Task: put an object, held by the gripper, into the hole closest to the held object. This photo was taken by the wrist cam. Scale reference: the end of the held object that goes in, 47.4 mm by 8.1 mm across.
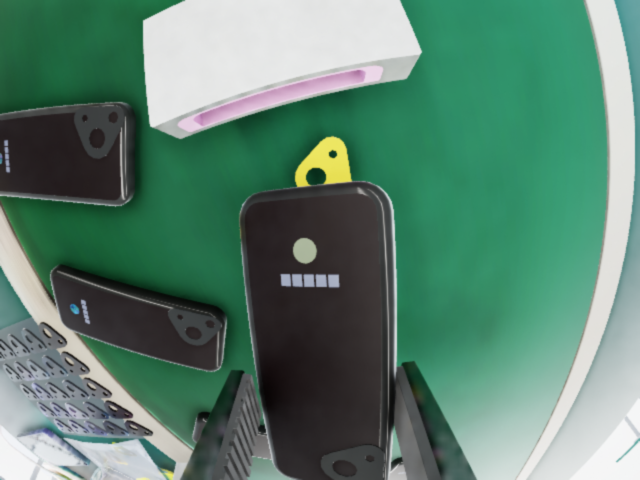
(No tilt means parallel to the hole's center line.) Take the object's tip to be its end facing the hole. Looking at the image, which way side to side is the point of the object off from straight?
Right
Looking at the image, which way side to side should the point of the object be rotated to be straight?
Left
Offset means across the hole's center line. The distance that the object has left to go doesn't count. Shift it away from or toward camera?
Toward
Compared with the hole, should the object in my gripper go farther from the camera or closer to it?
It should go closer to the camera.
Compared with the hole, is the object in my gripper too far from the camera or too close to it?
It's too far from the camera.
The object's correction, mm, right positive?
-2.2 mm
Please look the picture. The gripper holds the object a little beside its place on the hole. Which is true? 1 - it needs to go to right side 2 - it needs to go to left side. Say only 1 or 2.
2
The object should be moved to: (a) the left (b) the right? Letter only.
a
